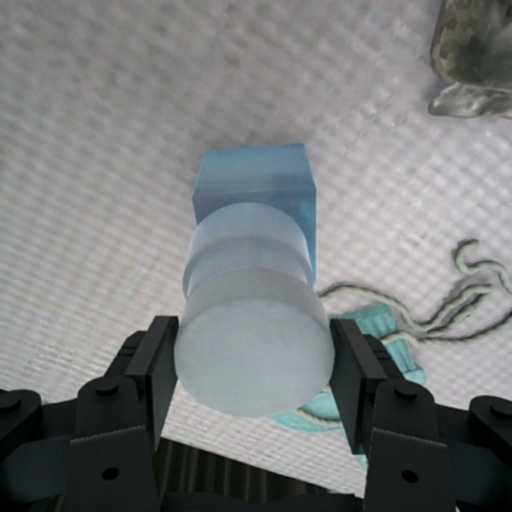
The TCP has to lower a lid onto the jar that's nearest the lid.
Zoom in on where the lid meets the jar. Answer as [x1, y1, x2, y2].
[110, 190, 360, 440]
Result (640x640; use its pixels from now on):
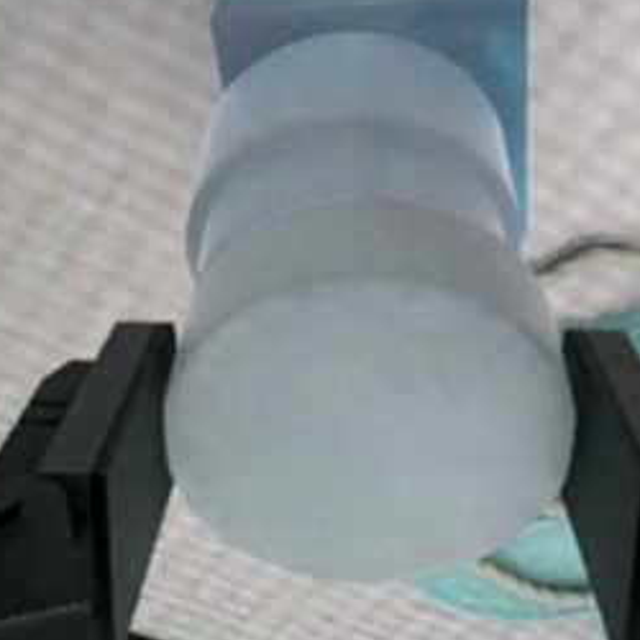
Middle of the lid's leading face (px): (369, 350)
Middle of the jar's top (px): (354, 329)
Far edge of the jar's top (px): (355, 439)
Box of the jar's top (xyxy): [191, 201, 515, 436]
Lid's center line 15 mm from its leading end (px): (368, 429)
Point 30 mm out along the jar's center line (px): (353, 513)
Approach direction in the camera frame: [-0.01, -0.58, 0.81]
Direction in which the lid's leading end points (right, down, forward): [0.00, -0.50, 0.86]
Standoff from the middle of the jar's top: 3.3 mm
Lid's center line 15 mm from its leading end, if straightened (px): (370, 437)
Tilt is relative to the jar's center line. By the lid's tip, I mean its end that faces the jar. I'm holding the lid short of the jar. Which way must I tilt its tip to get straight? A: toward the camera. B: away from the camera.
A
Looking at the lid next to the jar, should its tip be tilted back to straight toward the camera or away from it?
Its tip should be tilted back toward the camera.
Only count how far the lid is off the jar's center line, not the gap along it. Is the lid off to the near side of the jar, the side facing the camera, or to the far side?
far
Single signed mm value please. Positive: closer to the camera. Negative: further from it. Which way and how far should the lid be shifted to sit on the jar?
0.9
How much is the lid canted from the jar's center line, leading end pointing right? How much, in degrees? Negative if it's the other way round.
+1
